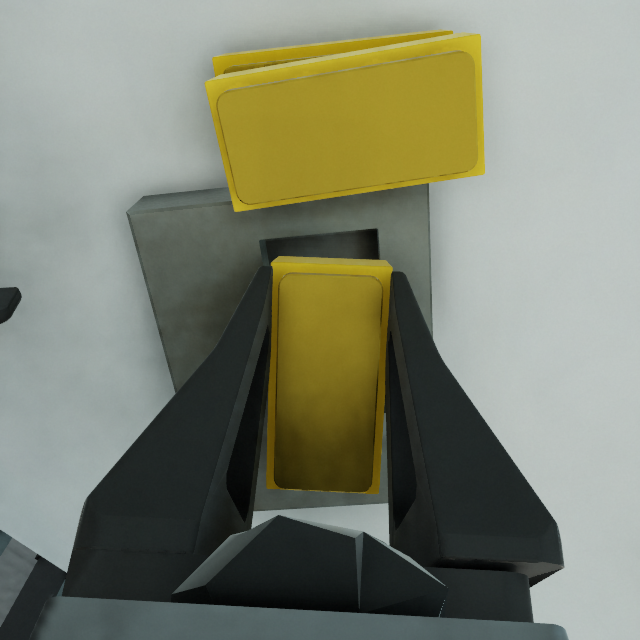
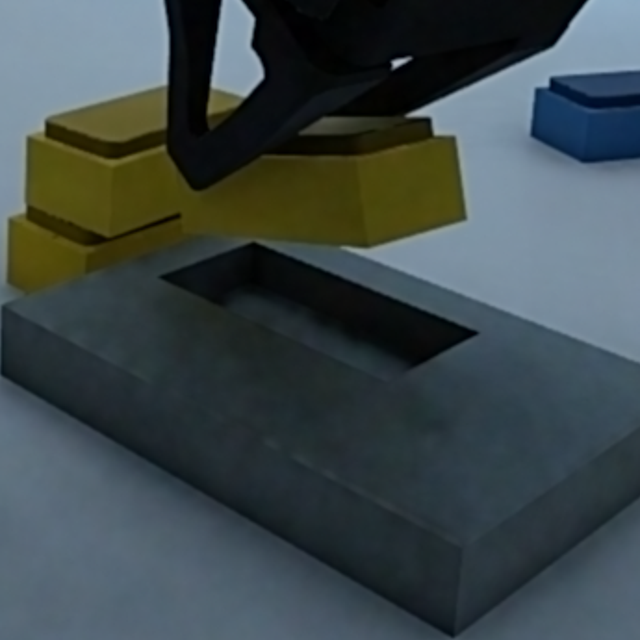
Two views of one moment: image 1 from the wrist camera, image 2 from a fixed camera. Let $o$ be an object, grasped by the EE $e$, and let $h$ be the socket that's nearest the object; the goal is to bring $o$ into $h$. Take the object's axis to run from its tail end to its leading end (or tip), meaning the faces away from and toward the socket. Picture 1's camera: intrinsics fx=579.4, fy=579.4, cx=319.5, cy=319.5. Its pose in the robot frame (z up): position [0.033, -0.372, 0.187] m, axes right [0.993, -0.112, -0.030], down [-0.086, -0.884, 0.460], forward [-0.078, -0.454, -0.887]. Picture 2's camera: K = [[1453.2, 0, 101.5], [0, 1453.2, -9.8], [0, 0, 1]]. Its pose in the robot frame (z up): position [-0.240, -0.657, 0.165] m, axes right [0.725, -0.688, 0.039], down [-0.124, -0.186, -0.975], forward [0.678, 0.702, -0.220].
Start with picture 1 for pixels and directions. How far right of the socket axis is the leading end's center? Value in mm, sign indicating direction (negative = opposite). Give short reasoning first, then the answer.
Leading end at (327, 363), socket at (329, 332)
Gap along the axis ≈ 19.5 mm
Pushed straight in, it lands at (328, 332)
Its miss has a component of 0.7 px left
Scale that way ≈ 3.02 px/mm
Offset = 0.7 / 3.02 = 0.2 mm
Answer: -0.2

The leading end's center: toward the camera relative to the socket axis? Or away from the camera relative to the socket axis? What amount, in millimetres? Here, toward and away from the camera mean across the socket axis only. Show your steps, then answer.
Picture 1: leading end at (327, 363), socket at (329, 332)
Picture 2: leading end at (318, 227), socket at (313, 304)
Let g be the gap along the axis, d the offset away from picture 1's camera, and s the offset to the right in picture 1
s ≈ -0.2 mm
In picture 1 it looks 9.4 mm out along the axis: 0.48 g + 0.88 d = 9.4
In picture 2 it looks 17.7 mm out along the axis: 0.91 g - 0.29 d + 0.29 s = 17.7
Solving: g = 19.5 mm, d = 0.0 mm
Answer: 0.0 mm

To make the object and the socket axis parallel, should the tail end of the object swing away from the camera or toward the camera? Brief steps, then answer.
Leading end at (327, 363)
20 mm back along its center line: (326, 383)
If it were straight, that would be at (326, 402)
The difference has a component of 17.5 px toward the camera
At about 3.08 px/mm, that's 17.5 / 3.08 = 5.7 mm
Its tail end leans asin(5.7 / 20) = 17° that way, so its leading end points away from the camera
Answer: away

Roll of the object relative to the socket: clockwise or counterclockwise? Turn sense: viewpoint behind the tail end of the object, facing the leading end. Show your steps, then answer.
Across its leading end, its midline runs from (275, 361) to (380, 366)
Matched to the socket, that would run from (275, 368) to (380, 358)
So it's rolled about 8° clockwise
Answer: clockwise
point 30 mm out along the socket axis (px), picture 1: (328, 382)
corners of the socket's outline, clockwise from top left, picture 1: (258, 239), (378, 228), (390, 412), (289, 419)
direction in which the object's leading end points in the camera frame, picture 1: [0.03, -0.19, 0.98]
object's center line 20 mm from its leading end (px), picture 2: (307, 142)
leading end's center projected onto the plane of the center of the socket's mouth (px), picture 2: (312, 304)
